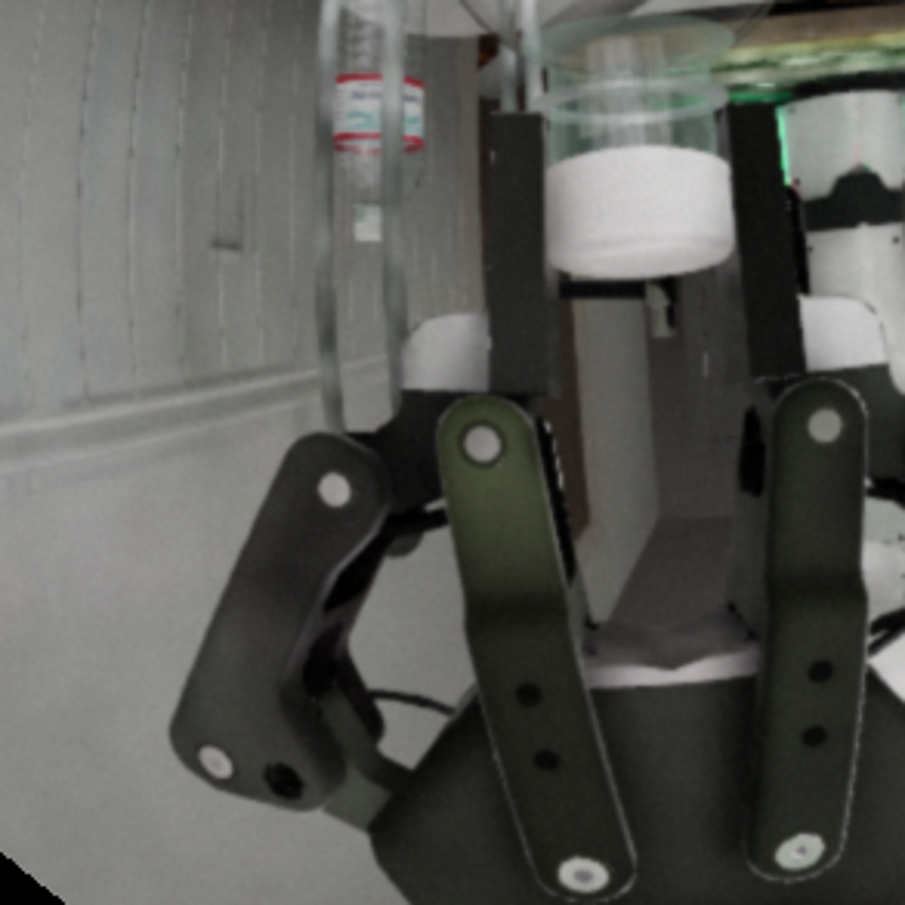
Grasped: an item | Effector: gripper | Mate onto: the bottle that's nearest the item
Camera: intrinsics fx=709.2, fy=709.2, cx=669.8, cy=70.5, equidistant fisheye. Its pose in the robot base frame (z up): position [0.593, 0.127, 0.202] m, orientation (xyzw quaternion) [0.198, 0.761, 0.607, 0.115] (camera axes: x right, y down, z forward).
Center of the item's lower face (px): (636, 183)
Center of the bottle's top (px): (631, 109)
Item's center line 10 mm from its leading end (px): (640, 251)
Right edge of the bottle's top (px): (729, 104)
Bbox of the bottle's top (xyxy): [532, 87, 727, 126]
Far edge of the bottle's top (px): (632, 126)
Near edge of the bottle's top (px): (630, 88)
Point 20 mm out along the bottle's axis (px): (639, 249)
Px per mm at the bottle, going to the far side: 1.3
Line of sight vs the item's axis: 71 deg
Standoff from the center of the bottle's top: 1.06 cm
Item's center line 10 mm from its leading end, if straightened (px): (641, 253)
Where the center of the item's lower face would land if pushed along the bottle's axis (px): (632, 109)
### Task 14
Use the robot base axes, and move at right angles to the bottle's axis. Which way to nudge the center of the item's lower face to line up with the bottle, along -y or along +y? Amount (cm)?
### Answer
-y, 0.02 cm
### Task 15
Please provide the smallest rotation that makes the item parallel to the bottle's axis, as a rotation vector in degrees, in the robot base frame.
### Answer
[-13, 7, 0]
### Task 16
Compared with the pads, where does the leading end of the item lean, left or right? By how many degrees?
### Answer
0 deg
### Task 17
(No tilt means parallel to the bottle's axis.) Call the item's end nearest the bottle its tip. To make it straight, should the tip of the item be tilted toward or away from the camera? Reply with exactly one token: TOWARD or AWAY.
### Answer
TOWARD
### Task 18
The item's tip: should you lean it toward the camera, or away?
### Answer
toward
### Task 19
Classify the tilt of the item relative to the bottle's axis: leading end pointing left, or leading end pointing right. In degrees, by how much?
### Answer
0 deg
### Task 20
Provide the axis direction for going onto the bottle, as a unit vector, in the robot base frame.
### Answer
[0.00, 0.00, -1.00]
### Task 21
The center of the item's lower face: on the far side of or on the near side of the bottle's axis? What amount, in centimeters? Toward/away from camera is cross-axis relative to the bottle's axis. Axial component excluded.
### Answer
Can't tell exactly from this view: somewhere between 0.50 cm to the near side and 0.50 cm to the far side. I'd look again from closer, or from another side.
